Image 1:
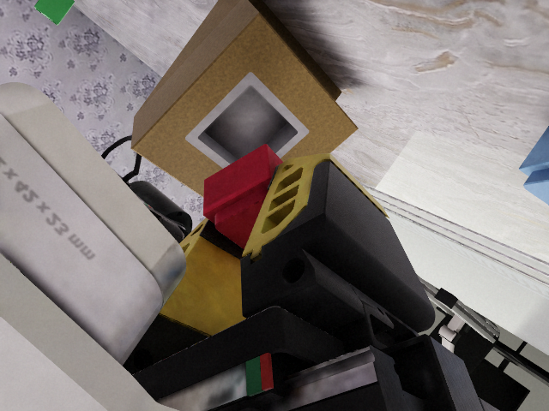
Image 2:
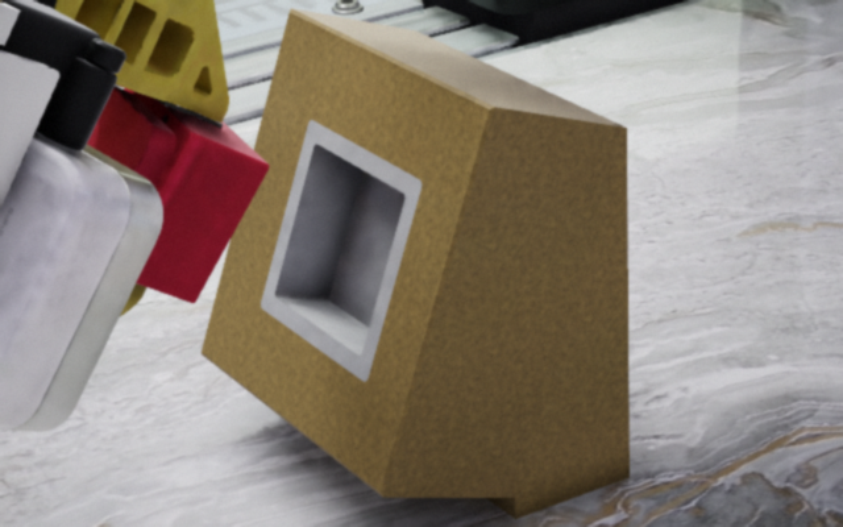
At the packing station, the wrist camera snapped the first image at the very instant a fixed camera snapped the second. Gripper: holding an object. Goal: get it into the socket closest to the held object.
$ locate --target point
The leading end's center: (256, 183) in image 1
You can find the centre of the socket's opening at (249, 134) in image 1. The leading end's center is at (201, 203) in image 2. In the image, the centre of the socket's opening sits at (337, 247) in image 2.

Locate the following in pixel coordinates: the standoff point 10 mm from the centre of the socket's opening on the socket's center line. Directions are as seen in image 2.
(298, 243)
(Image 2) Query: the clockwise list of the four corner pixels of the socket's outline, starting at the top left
(315, 142), (406, 194), (360, 357), (274, 296)
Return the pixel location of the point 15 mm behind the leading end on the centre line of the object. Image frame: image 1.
(259, 210)
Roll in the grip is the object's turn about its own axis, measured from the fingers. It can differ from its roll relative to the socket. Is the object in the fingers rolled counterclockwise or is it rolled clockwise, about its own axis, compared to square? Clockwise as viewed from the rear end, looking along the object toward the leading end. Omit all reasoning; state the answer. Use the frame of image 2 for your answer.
Clockwise
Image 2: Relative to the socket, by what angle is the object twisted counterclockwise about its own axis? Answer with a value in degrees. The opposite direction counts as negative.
-6
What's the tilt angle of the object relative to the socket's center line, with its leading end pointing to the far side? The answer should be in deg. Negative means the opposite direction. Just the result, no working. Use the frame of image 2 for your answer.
1
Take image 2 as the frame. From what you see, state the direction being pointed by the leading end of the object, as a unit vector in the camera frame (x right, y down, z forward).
[0.73, 0.30, 0.61]
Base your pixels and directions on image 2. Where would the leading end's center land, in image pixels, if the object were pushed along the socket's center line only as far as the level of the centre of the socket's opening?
(340, 218)
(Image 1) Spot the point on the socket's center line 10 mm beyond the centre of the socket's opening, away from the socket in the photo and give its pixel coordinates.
(253, 144)
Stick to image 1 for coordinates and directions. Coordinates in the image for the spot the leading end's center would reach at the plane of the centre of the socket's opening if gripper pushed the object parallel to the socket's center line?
(242, 145)
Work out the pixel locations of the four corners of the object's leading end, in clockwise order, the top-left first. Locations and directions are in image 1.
(203, 180), (265, 142), (307, 187), (248, 217)
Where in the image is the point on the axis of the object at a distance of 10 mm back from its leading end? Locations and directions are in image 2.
(160, 187)
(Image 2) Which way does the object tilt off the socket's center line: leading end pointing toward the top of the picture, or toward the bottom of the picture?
Down
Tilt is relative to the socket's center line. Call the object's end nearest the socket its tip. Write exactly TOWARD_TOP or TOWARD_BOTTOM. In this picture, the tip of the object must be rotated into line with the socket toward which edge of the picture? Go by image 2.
TOWARD_TOP
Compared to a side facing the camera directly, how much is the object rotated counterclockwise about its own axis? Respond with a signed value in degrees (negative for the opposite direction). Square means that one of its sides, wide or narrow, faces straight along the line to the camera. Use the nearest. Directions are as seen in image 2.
-13
